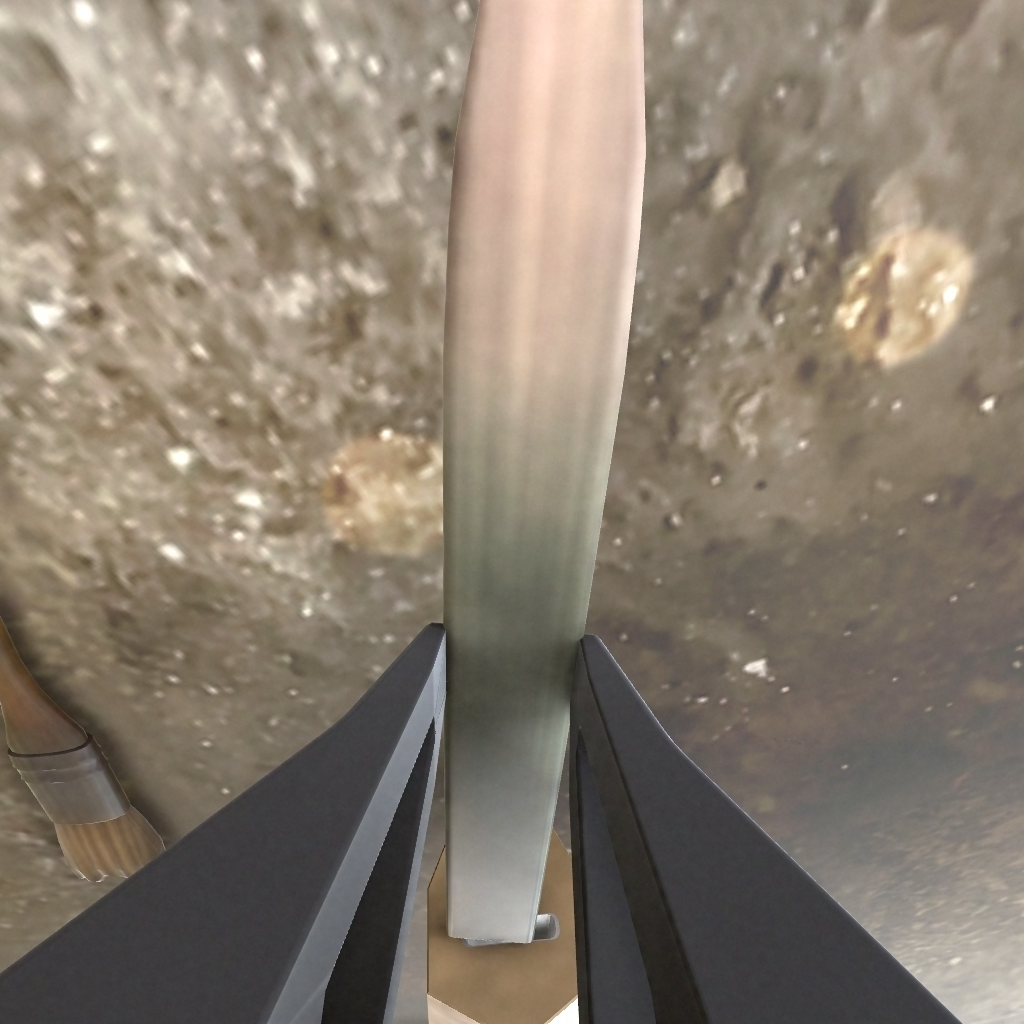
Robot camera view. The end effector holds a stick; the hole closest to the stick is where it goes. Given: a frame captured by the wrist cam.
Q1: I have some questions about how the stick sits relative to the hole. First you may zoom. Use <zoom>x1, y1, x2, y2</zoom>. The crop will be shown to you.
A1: <zoom>410, 700, 690, 980</zoom>
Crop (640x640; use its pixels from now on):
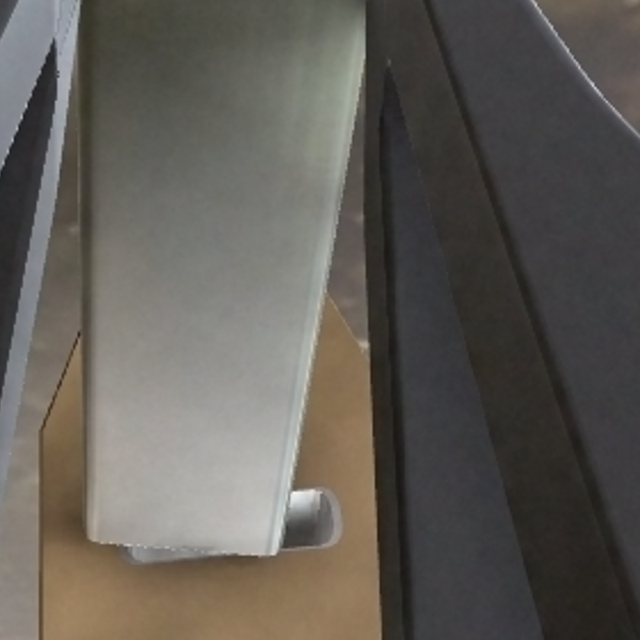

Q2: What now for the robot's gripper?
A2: Tilt the stick's rear end 4° farther from the camera, pivoting on its leading end. Turn it 9° counterclockwise, as seen from its rear end. Shift the stick 5.4 mm right and 1.9 mm farther from the camera. Then push it straight in.

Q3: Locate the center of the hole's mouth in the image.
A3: (230, 524)

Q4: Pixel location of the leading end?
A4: (183, 533)

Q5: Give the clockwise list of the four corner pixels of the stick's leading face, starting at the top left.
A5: (88, 504), (281, 520), (280, 562), (83, 546)

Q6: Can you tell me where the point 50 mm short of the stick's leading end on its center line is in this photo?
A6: (199, 310)

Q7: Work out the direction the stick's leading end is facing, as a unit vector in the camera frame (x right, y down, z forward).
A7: [-0.05, 0.80, 0.60]

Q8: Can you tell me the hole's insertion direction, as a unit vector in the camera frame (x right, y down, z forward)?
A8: [-0.04, 0.84, 0.54]

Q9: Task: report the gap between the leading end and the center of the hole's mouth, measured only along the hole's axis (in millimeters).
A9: 1.3 mm

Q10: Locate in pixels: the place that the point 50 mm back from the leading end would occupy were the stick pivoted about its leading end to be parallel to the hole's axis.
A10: (196, 279)

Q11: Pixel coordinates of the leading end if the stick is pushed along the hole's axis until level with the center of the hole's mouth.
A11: (183, 538)
